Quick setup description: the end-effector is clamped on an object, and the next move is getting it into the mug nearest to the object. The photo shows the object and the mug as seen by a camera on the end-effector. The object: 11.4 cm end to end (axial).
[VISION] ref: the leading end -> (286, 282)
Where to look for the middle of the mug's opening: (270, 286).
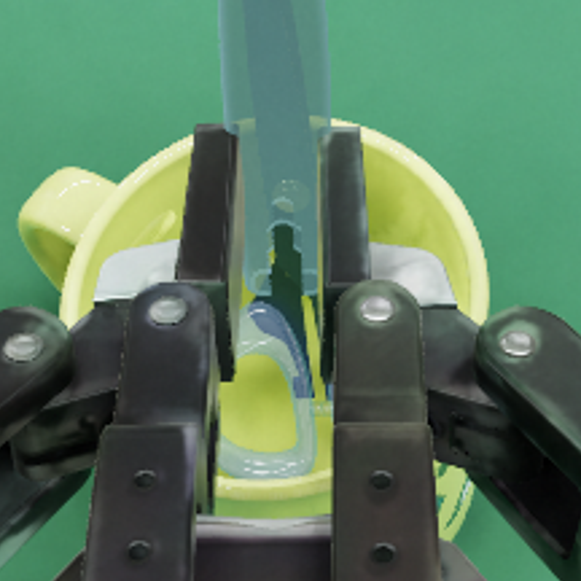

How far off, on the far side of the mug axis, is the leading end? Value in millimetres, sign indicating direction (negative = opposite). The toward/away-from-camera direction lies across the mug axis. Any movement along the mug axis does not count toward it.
-1.1
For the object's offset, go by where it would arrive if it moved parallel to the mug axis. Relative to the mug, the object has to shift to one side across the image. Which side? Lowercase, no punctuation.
left
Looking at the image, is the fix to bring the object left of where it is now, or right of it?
The fix is to bring it left.
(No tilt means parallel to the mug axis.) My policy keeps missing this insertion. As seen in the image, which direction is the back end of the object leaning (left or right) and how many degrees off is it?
Right, 5.6 degrees
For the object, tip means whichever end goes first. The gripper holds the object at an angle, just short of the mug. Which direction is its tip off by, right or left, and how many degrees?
Left, 5.6 degrees
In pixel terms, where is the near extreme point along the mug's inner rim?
(321, 472)
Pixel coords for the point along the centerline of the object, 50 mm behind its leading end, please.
(278, 134)
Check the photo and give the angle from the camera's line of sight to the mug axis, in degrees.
29.3°
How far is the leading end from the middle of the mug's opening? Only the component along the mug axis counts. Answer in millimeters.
1.7 mm
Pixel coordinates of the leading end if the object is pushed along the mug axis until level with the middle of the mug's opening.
(287, 286)
